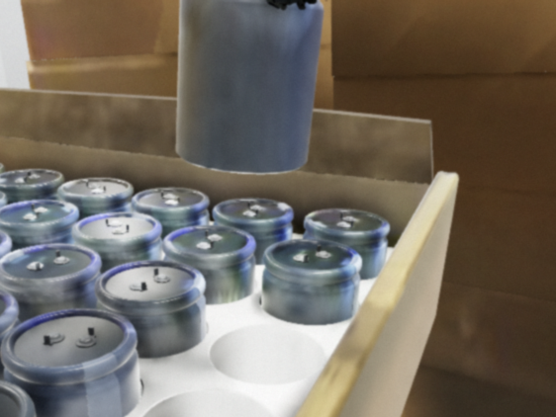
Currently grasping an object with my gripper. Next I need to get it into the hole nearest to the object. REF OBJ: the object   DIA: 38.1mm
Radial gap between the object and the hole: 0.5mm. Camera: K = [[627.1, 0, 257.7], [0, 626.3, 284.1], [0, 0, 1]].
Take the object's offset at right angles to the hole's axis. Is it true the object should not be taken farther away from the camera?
No

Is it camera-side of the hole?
Yes.

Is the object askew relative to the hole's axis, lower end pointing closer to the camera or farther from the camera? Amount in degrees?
closer, 1°

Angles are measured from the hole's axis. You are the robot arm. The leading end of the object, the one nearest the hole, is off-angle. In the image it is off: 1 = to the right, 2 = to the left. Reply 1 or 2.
2
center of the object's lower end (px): [241, 158]
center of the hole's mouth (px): [266, 352]
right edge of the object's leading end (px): [306, 163]
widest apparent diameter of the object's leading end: 131 px
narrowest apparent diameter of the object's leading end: 29 px
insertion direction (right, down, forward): [-0.02, 0.91, 0.42]
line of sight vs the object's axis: 77°
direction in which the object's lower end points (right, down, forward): [-0.08, 0.91, 0.40]

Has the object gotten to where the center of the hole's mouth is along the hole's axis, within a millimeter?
no
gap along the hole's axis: 67 mm
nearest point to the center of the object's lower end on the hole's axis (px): [272, 156]
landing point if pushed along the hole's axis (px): [240, 357]
